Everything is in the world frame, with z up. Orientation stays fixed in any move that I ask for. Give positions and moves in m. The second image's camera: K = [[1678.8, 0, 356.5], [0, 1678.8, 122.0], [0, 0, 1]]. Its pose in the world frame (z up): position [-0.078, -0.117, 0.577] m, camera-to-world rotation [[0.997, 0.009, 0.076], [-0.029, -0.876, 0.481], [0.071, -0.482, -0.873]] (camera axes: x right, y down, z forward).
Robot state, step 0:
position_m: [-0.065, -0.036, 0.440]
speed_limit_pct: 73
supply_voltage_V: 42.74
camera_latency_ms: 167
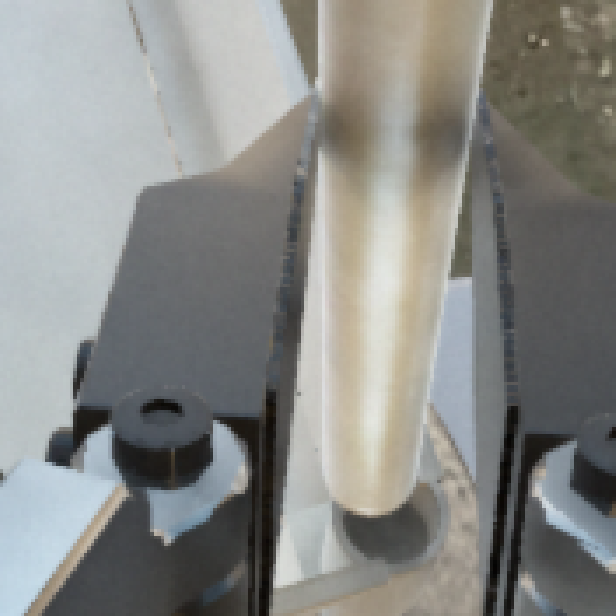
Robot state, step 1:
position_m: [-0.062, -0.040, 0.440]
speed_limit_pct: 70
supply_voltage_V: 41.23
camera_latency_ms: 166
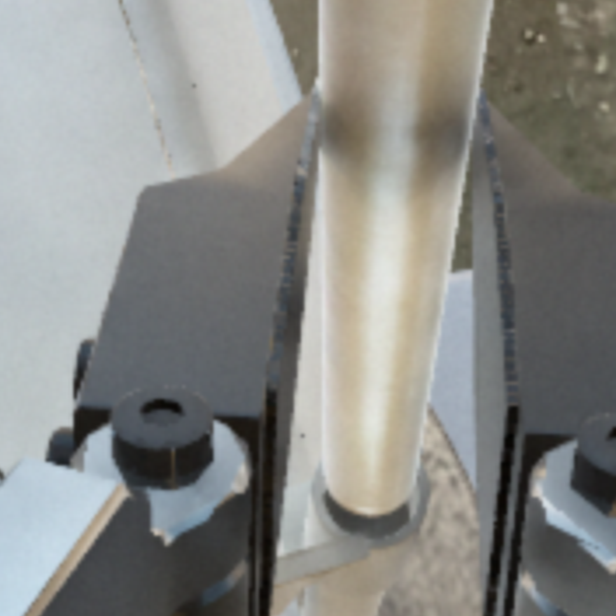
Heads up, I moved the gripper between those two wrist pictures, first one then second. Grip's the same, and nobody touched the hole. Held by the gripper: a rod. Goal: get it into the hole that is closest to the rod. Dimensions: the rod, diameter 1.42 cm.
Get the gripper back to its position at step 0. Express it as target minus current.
[-0.003, 0.004, 0.000]
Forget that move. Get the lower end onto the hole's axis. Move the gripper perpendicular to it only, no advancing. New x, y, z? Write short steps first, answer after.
Now at [-0.062, -0.040, 0.440]
Move by [0.000, -0.002, 0.000]
x: -0.062 + 0.000 = -0.062
y: -0.040 - 0.002 = -0.042
z: 0.440 + 0.000 = 0.440
Answer: [-0.062, -0.042, 0.440]
